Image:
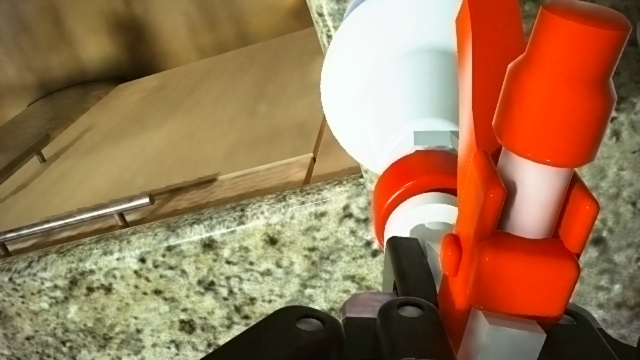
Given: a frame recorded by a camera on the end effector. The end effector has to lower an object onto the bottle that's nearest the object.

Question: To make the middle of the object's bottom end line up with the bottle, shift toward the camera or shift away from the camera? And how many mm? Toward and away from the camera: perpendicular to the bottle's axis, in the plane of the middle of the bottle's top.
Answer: 3.2 mm toward
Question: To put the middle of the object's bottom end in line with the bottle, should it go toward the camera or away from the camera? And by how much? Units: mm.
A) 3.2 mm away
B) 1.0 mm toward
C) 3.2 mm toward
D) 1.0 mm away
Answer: C
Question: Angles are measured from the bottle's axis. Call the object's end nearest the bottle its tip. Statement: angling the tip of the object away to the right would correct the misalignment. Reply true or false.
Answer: true
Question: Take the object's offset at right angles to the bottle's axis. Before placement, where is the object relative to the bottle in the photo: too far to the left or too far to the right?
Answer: It's too far to the left.
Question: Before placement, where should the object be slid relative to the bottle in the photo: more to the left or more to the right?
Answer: It should be slid more to the right.
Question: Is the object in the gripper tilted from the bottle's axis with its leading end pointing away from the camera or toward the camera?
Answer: toward
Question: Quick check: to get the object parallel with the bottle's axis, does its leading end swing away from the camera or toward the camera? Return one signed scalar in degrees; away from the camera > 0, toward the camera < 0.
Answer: 4.3
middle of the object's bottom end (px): (428, 199)
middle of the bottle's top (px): (431, 185)
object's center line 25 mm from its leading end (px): (438, 249)
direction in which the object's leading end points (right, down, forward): [0.03, -0.50, 0.86]
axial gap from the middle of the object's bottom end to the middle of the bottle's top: 2.6 mm
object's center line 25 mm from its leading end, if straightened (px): (431, 244)
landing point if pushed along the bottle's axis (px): (428, 195)
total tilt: 5.7°
